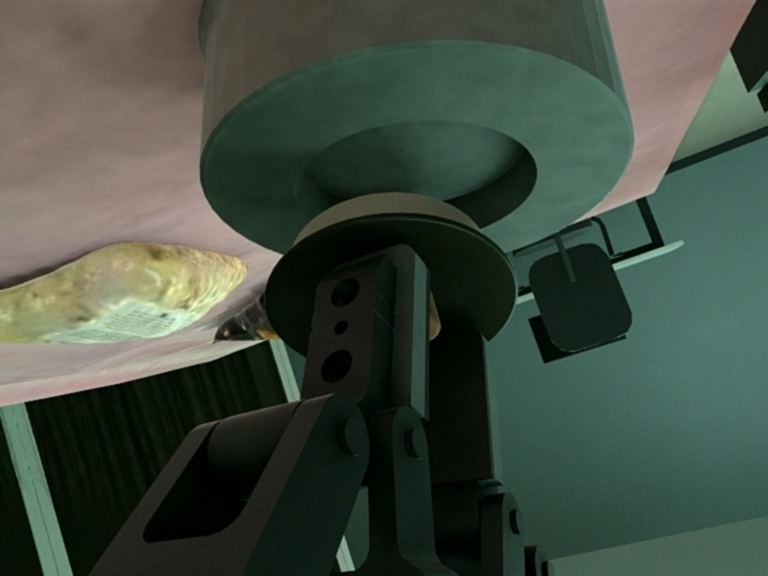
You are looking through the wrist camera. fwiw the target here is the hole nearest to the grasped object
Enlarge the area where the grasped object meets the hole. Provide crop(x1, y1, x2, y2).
crop(150, 30, 610, 490)
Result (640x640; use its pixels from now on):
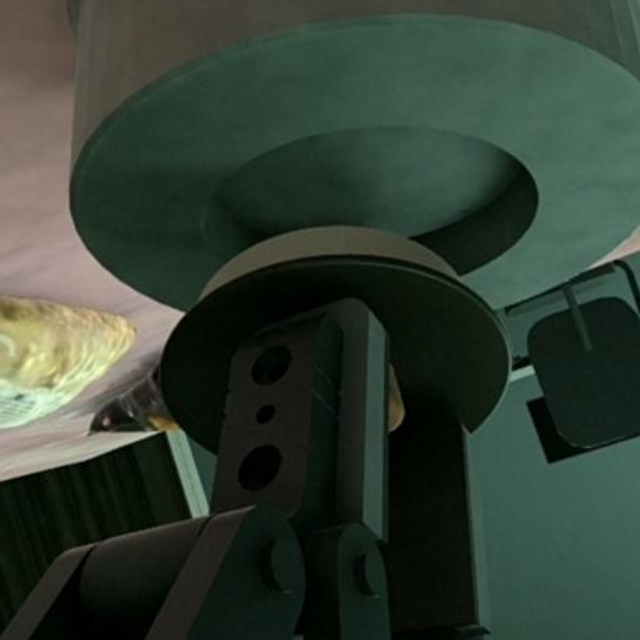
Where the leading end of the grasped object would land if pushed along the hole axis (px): (327, 242)
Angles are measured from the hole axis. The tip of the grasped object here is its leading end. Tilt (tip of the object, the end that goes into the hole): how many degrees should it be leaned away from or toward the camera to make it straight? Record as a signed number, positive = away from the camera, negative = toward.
-19°
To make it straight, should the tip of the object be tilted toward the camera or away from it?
The tip should be tilted 19° toward the camera.
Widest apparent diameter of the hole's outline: 339 px
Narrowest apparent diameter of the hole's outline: 169 px
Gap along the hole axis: 17.6 mm
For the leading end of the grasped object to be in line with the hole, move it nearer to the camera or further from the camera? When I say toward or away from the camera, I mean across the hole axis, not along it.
Nearer
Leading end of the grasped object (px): (332, 328)
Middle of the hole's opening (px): (368, 226)
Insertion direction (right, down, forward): [-0.06, -0.93, 0.35]
